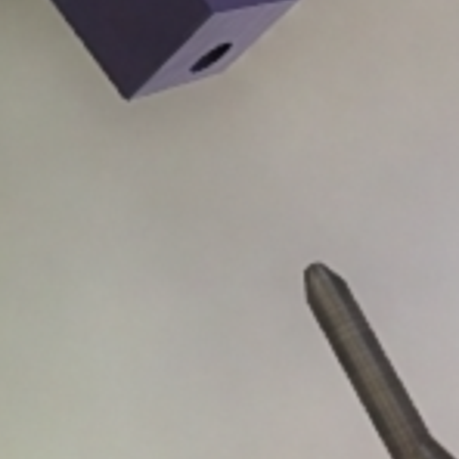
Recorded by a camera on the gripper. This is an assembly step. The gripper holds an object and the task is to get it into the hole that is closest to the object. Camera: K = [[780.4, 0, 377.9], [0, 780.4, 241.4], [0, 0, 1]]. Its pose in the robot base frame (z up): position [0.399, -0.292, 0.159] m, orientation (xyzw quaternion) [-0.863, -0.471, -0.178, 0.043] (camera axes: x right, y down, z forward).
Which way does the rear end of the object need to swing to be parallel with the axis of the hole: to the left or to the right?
Right
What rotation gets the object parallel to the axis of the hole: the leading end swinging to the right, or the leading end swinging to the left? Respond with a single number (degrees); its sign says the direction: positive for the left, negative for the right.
7
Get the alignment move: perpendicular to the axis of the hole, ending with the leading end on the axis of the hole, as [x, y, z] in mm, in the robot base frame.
[0.6, 6.4, -3.9]
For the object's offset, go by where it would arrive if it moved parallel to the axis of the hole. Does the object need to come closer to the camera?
No.
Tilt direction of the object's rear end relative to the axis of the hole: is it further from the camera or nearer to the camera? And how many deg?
Nearer, 17°
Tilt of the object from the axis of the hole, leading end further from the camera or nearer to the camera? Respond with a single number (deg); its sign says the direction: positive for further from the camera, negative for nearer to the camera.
17
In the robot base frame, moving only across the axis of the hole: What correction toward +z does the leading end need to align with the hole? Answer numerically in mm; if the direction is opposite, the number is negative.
-3.9
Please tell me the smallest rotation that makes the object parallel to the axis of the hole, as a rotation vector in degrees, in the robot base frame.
[-3, 16, 9]
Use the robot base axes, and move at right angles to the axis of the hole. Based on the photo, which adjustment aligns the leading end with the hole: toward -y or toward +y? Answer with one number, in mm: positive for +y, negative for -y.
6.4
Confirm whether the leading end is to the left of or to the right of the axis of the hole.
Left
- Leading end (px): (311, 265)
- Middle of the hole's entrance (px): (211, 57)
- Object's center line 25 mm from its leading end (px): (402, 430)
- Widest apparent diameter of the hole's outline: 50 px
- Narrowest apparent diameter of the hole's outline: 12 px
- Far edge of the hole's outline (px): (214, 62)
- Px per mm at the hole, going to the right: 7.1
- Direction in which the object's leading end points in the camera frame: [-0.49, -0.84, 0.23]
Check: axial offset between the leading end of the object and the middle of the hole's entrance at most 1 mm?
No
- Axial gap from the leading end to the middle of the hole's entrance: 31.7 mm
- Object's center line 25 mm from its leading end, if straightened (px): (417, 411)
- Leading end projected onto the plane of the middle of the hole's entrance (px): (171, 73)
